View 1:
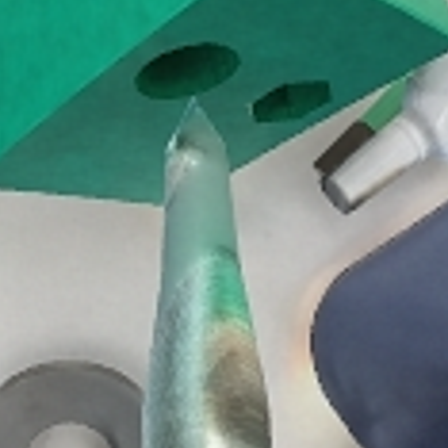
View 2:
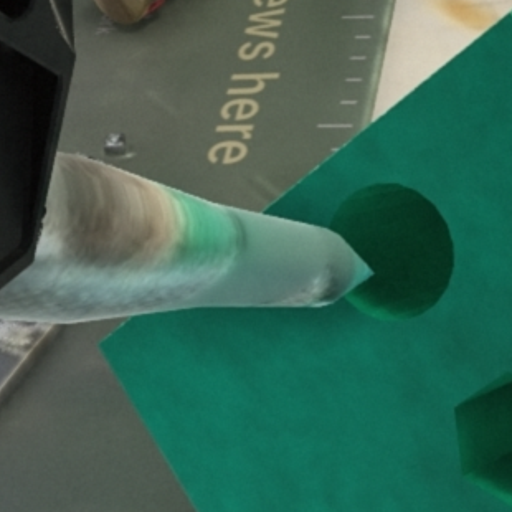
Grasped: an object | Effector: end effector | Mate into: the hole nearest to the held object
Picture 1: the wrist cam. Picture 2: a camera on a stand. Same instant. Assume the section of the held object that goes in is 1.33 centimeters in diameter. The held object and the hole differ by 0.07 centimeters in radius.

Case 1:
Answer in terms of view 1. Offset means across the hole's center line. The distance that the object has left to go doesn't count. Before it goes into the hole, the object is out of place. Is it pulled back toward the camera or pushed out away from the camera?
Pushed out
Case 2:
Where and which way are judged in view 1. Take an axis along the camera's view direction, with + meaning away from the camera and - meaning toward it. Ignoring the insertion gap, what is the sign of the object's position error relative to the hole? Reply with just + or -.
+
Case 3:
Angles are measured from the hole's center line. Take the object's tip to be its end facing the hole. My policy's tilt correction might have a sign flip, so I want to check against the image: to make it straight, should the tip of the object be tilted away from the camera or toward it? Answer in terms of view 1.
The tip should be tilted toward the camera.
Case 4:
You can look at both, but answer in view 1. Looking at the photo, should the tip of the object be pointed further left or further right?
It should be pointed further left.
